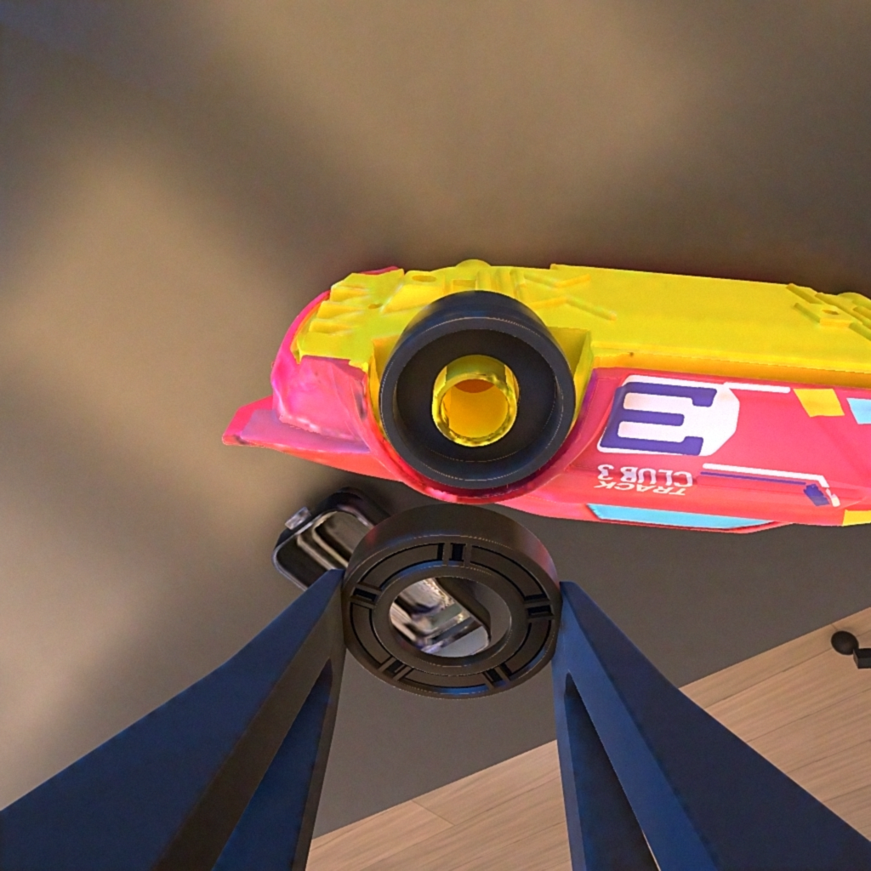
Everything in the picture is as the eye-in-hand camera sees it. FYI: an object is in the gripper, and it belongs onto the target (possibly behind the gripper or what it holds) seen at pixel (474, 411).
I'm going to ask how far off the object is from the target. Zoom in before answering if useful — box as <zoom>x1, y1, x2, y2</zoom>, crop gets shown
<zoom>230, 290, 730, 790</zoom>
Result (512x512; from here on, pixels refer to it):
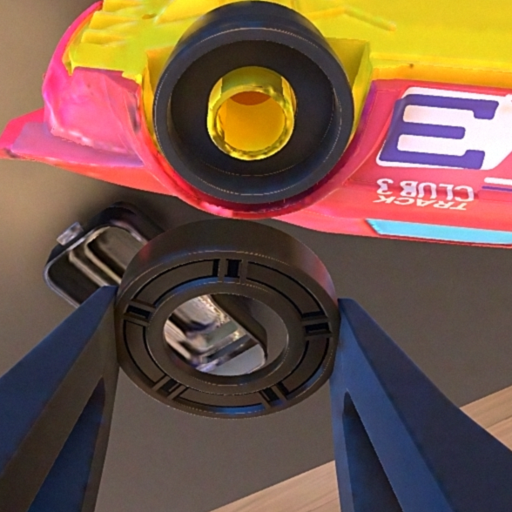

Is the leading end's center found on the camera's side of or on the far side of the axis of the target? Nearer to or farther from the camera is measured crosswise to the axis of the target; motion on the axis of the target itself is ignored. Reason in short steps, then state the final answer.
Leading end at (226, 305), target at (250, 123)
Gap along the axis ≈ 45.5 mm
Pushed straight on, it lands at (232, 170)
Its miss has a component of 46.6 px away from the camera
Scale that way ≈ 3.66 px/mm
Offset = 46.6 / 3.66 = 12.7 mm
Answer: Far side

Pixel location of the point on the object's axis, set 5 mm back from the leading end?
(225, 326)

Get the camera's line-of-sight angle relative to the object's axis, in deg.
44

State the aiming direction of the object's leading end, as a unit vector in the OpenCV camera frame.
[0.05, -0.49, 0.87]
